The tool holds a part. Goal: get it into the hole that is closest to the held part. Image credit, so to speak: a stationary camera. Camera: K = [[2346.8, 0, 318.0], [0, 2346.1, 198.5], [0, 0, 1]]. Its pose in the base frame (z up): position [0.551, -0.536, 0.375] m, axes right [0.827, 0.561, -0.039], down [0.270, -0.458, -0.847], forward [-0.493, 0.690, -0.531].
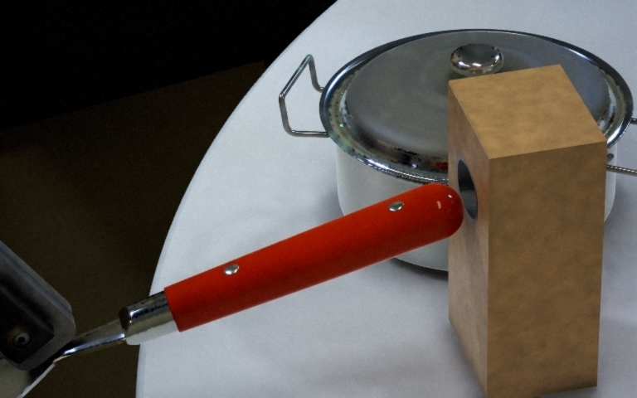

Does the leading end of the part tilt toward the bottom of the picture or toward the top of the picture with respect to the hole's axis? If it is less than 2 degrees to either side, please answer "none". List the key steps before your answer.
Leading end at [462, 201]
50 mm back along its center line: [297, 263]
If it were straight, that would be at [289, 228]
The difference has a component of 36.9 px toward the bottom of the picture
At about 3.56 px/mm, that's 36.9 / 3.56 = 10.4 mm
Its tail end leans asin(10.4 / 50) = 12° that way, so its leading end points toward the top of the picture
Answer: Up
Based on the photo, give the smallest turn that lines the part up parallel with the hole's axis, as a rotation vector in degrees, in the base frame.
[-10, 10, 0]
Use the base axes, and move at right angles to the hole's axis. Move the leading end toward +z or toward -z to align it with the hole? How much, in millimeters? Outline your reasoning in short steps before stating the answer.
Move toward the bottom of the picture ≈ -3.1 mm, along [0.40, -0.37, -0.84]
Move further from the camera ≈ -2.0 mm, along [-0.61, 0.57, -0.55]
z: -3.1 × -0.84 + -2.0 × -0.55 = 3.7 mm
Answer: 3.7 mm +z
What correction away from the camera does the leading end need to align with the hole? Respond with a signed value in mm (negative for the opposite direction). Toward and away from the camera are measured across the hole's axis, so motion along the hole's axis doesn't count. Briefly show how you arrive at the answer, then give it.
Leading end at [462, 201], hole at [466, 189]
Gap along the axis ≈ 1.4 mm
Pushed straight in, it lands at [467, 200]
Its miss has a component of 1.6 px further from the camera
Scale that way ≈ 0.81 px/mm
Offset = 1.6 / 0.81 = 2.0 mm
Answer: -2.0
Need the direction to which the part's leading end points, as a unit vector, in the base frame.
[0.66, 0.71, 0.25]
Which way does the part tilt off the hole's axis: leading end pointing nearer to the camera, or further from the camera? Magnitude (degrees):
8 degrees nearer
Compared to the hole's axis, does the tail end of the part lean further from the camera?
Yes
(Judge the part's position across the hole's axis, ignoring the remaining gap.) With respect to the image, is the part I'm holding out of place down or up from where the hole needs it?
down
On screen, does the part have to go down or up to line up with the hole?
Up
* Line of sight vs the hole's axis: 77 degrees
